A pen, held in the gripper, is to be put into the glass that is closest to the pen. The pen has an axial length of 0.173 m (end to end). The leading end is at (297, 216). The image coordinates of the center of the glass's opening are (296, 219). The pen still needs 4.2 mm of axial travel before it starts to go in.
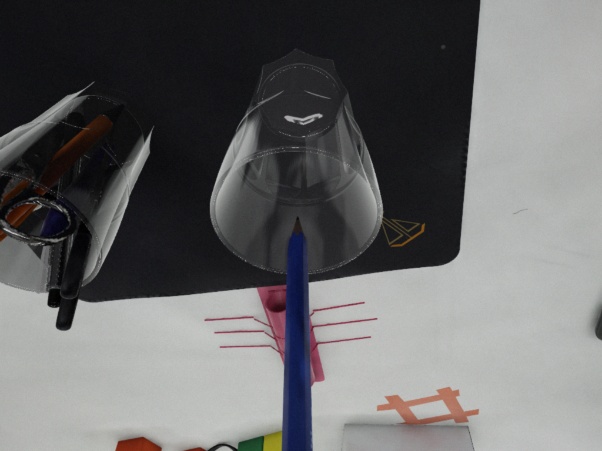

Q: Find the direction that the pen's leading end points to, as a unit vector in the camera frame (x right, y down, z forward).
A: [0.00, -0.60, 0.80]
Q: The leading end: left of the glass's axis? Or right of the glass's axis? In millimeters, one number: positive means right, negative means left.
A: 0.6
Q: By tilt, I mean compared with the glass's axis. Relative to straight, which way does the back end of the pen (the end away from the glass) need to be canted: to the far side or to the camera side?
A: Far side
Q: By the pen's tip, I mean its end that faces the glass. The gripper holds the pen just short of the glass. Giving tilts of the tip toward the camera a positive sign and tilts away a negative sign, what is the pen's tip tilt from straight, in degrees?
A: -6.7°
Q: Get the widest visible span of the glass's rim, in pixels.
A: 163 px
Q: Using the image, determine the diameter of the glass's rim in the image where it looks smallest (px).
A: 120 px
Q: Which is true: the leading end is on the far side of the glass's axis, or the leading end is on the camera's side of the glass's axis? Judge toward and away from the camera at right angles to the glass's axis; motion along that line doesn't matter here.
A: Camera's side
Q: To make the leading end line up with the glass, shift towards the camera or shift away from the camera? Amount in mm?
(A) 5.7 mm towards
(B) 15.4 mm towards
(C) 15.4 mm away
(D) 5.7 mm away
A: D
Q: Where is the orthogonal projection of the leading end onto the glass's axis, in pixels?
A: (295, 226)
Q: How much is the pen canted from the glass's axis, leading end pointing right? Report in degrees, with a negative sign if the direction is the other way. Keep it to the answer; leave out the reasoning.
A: -1.0
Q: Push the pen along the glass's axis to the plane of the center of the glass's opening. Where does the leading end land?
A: (297, 210)
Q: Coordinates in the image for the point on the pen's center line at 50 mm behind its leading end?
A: (297, 300)
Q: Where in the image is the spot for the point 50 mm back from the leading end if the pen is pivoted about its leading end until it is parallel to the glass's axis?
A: (294, 311)
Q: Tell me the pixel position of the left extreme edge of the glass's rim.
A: (214, 216)
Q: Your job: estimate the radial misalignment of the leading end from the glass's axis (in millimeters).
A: 5.7 mm
